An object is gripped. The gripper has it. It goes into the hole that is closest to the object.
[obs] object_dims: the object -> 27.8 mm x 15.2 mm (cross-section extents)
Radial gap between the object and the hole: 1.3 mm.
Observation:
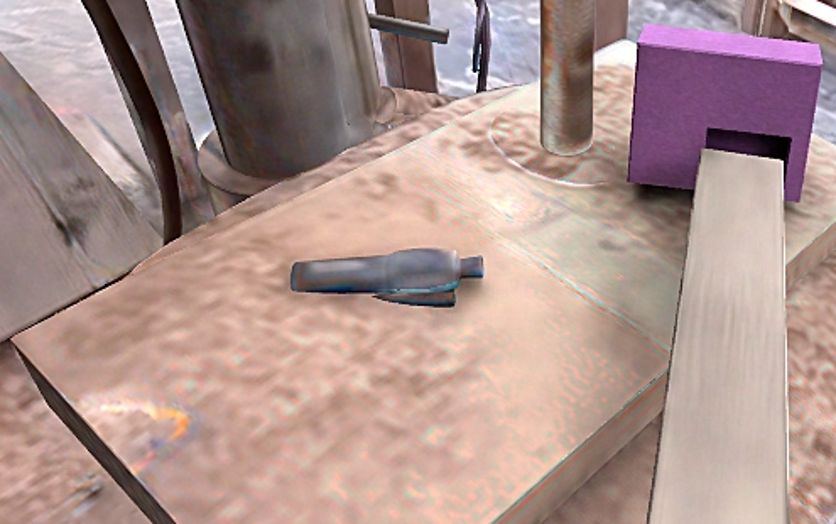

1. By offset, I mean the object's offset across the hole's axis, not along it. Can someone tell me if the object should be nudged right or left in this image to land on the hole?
It should be nudged right.
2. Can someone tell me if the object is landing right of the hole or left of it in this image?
It's landing left of it.
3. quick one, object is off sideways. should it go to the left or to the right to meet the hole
to the right
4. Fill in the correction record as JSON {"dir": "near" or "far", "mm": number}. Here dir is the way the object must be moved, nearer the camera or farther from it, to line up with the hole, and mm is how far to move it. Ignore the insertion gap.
{"dir": "far", "mm": 2.9}
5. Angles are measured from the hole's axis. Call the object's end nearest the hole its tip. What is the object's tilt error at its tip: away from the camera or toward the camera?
The tip is off by 5.8° toward the camera.
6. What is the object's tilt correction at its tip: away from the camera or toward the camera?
The tip needs 5.8° away from the camera.
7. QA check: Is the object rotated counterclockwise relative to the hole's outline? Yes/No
No
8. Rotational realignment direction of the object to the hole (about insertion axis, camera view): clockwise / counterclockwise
counterclockwise
